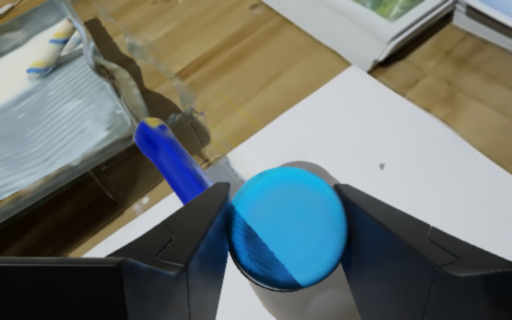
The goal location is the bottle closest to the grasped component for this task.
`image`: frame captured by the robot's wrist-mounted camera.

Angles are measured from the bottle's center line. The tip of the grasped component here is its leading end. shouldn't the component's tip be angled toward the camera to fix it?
yes
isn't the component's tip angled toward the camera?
no
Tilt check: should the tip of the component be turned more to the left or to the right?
right
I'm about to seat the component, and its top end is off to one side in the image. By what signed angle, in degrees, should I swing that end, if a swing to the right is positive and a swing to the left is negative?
-11°
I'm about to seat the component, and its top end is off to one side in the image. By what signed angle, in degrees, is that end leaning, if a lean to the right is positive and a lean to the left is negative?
11°
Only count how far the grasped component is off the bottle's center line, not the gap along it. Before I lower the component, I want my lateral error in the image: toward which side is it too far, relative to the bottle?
The left.
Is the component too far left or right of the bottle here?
left
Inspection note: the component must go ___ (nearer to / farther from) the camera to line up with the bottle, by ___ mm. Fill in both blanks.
Farther from, 14.6 mm
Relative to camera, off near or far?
Near
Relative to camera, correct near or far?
Far
